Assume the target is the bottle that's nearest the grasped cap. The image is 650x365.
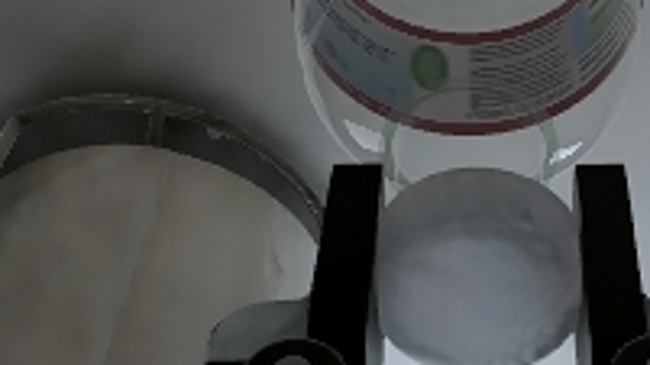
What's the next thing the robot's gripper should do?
Move the grasped cap 1.5 mm to the left and 6.9 mm further from the camera. Then guide it straight on.
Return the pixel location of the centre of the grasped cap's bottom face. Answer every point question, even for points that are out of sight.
(477, 248)
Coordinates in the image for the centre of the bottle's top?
(467, 193)
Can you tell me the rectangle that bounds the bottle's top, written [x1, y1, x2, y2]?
[393, 133, 543, 251]
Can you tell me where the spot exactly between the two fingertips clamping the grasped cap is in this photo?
(475, 215)
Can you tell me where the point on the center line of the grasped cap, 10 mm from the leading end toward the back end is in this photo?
(476, 298)
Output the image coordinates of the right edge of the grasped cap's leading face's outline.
(582, 250)
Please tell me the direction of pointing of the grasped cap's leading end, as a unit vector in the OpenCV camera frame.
[0.01, -0.57, 0.82]
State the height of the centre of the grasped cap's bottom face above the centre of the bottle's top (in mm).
20.2
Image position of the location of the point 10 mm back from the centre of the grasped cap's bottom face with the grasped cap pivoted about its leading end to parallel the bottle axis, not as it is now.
(476, 299)
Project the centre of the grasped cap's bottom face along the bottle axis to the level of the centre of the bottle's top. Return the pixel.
(478, 157)
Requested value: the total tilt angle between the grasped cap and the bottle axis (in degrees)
0
